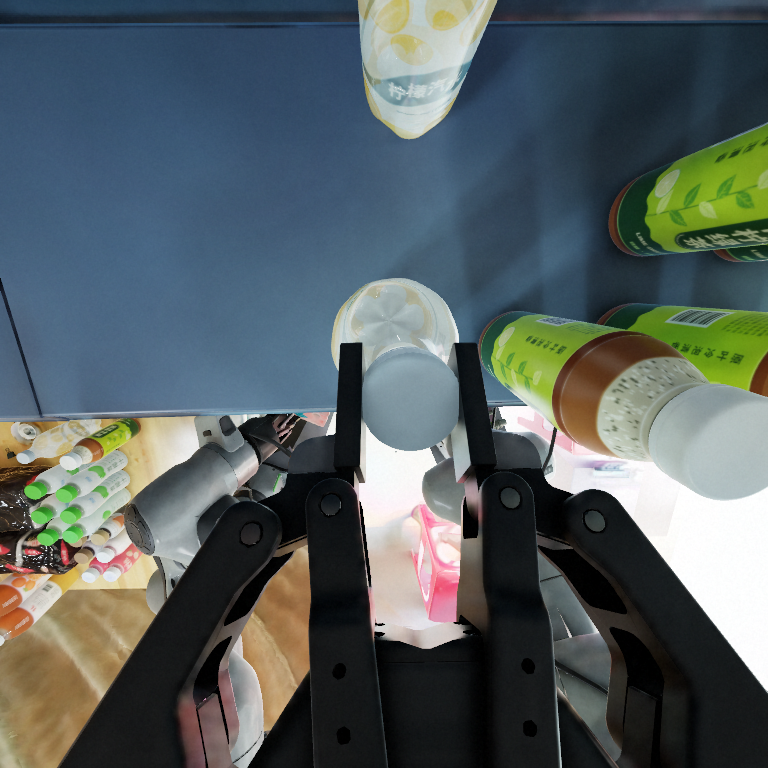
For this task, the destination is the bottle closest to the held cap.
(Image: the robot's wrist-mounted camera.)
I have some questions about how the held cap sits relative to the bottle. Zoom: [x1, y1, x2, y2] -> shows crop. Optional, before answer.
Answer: [340, 300, 490, 450]
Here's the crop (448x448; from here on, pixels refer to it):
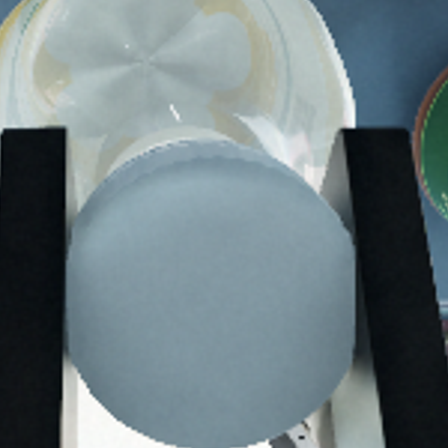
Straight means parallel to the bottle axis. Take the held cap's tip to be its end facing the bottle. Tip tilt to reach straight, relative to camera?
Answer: 5° toward the camera.
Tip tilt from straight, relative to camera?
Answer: 5° away from the camera.
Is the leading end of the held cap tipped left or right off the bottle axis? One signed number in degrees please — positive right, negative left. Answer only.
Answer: -2
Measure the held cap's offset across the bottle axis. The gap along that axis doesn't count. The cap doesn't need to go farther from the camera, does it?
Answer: No, it doesn't.
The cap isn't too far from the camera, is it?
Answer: Yes, it is.
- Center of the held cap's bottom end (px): (201, 276)
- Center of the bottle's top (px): (191, 239)
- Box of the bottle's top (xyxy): [81, 130, 301, 340]
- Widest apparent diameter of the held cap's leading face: 276 px
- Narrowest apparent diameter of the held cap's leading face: 266 px
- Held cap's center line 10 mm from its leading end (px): (210, 299)
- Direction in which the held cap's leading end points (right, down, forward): [-0.02, -0.21, 0.98]
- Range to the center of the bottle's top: 11.6 cm
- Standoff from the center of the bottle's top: 4.6 mm
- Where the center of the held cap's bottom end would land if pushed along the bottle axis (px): (198, 263)
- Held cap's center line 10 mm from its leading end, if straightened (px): (208, 307)
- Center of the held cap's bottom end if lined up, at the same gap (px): (193, 251)
